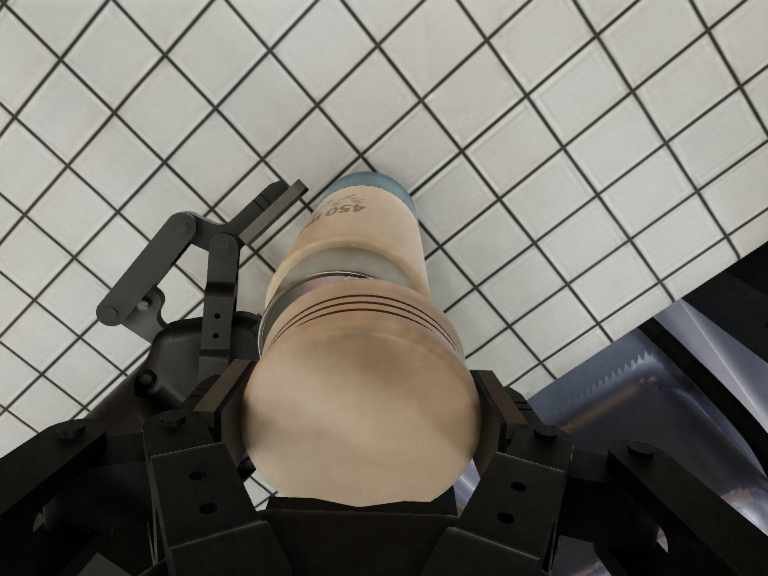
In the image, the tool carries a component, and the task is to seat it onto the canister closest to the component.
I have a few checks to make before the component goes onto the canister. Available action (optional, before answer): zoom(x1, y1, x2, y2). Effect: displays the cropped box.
zoom(170, 120, 590, 540)
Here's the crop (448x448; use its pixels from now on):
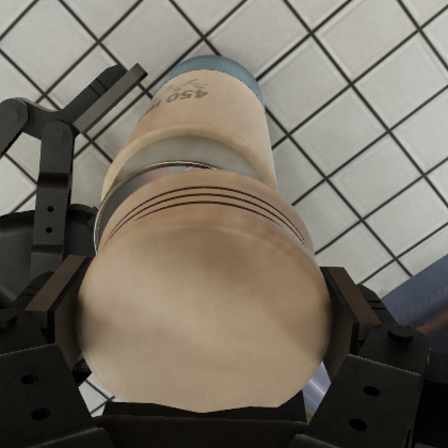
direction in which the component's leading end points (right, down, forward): [-0.02, -0.38, 0.92]
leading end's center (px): (206, 268)
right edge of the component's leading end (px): (312, 281)

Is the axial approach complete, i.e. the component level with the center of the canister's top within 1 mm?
no
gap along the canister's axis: 8.3 mm
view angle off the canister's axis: 30°
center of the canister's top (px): (183, 245)
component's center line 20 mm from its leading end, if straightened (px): (202, 308)
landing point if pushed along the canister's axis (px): (208, 254)

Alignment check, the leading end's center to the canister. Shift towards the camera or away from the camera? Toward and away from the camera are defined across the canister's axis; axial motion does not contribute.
towards

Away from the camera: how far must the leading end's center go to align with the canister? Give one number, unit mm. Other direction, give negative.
-1.8
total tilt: 2°
